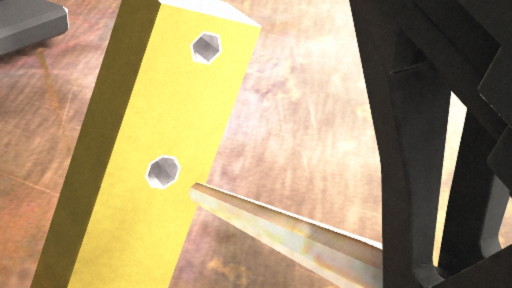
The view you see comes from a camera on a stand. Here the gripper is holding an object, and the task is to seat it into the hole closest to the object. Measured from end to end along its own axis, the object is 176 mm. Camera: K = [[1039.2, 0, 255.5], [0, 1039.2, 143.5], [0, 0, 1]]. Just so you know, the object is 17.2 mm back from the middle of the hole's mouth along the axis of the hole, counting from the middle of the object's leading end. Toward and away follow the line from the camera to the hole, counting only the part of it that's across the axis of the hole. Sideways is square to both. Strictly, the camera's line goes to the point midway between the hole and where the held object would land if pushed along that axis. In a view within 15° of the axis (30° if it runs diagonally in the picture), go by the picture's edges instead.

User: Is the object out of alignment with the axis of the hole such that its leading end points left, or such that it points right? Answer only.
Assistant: Left
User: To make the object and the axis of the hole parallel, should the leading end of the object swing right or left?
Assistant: Right
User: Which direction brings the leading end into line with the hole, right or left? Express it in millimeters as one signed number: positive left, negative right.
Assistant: 3
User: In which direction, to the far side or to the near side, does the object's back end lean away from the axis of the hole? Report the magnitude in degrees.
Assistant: 4.5° to the near side
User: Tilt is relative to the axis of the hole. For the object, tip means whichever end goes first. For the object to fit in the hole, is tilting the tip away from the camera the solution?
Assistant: No
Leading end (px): (197, 192)
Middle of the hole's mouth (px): (163, 172)
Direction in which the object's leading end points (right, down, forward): [-0.58, -0.20, 0.79]
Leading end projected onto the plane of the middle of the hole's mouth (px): (172, 165)
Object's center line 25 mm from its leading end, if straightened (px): (238, 235)
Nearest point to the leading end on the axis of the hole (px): (187, 198)
